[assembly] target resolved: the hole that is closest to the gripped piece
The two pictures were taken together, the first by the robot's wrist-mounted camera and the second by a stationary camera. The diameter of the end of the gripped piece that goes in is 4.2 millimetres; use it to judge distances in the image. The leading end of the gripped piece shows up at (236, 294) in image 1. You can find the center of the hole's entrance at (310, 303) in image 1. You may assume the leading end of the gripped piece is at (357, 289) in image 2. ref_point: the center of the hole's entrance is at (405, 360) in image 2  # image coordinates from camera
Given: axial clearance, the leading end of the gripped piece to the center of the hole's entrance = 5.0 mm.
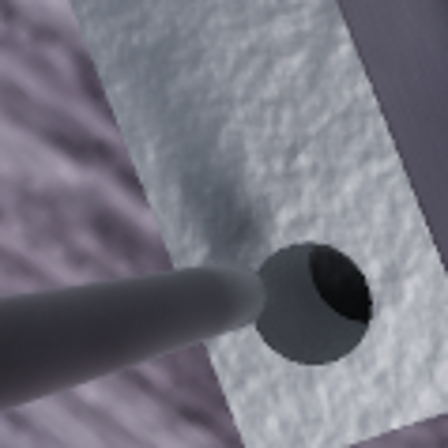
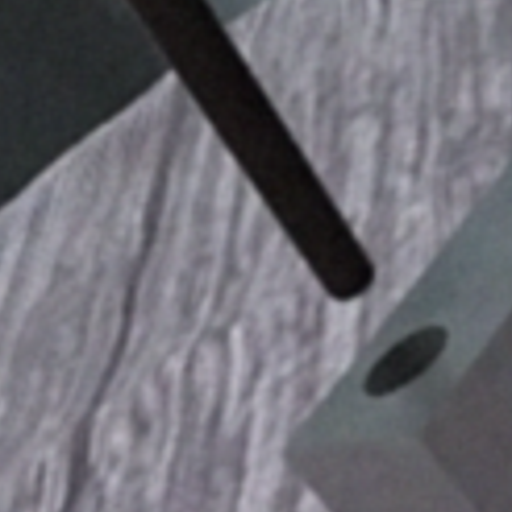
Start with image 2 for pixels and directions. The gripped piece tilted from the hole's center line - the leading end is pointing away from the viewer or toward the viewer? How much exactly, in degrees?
Toward, 1.2 degrees

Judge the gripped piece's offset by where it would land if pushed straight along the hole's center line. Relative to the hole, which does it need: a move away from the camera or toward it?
toward

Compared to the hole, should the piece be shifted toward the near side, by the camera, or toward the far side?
Toward the near side, 3.3 mm.

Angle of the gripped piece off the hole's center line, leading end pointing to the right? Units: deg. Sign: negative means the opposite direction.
-4.6

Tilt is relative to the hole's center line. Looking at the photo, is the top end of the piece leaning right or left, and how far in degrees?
Right, 4.6°
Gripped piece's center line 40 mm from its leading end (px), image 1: (44, 342)
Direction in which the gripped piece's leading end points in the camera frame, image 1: [0.37, 0.05, 0.93]
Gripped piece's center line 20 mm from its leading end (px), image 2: (196, 45)
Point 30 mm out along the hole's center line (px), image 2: (129, 12)
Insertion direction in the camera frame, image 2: [0.60, 0.69, 0.41]
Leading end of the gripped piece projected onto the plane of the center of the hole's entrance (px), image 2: (399, 342)
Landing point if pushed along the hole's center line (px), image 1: (255, 281)
